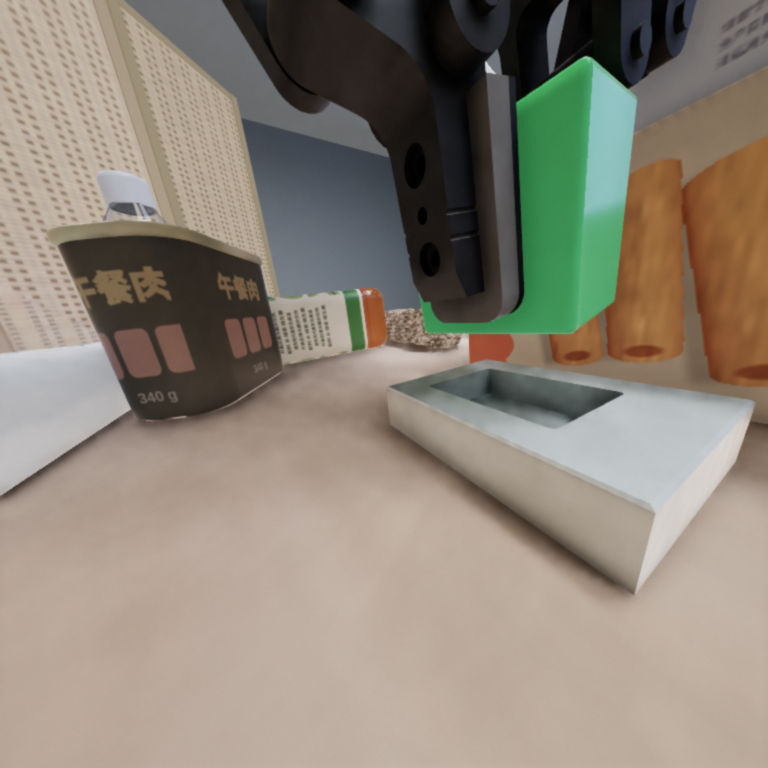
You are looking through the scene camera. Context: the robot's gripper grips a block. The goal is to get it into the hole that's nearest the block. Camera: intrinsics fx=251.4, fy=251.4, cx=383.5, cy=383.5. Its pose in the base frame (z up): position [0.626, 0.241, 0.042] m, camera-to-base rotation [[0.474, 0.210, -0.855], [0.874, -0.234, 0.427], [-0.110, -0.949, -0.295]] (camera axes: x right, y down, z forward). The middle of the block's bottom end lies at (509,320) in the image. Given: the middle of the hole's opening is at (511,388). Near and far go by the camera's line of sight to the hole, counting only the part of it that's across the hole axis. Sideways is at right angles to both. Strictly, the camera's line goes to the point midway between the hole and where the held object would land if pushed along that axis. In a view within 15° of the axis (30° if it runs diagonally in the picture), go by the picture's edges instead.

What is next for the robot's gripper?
Swing the block's rear end 4° right and 6° away from the camera, pivoting on its bottom. Roll it 10° clockwise, as seen from its rear end. Move the block 1.3 mm right and 3.2 mm towards the camera. Then push it straight in.
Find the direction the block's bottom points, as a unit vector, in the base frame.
[-0.01, 0.13, -0.99]
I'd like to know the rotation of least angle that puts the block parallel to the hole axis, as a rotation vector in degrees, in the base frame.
[-7, -1, 0]
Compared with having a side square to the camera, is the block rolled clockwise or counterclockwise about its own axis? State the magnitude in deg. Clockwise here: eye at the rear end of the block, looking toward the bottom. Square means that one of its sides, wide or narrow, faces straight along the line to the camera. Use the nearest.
27° clockwise
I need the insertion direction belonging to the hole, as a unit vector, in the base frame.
[0.00, 0.00, -1.00]
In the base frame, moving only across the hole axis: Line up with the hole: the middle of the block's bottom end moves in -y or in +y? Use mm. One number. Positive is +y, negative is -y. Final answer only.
-1.8
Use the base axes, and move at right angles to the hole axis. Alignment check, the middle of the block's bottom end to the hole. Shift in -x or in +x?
+x
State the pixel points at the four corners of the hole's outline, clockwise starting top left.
(427,385), (489,367), (625,393), (556,430)
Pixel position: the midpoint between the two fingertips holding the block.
(517,275)
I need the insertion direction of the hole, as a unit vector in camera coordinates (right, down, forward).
[0.11, 0.95, 0.29]
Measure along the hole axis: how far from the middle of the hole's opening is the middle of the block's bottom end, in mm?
19.0 mm
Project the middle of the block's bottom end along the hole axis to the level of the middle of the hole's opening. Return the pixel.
(507,385)
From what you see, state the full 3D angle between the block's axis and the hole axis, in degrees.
7
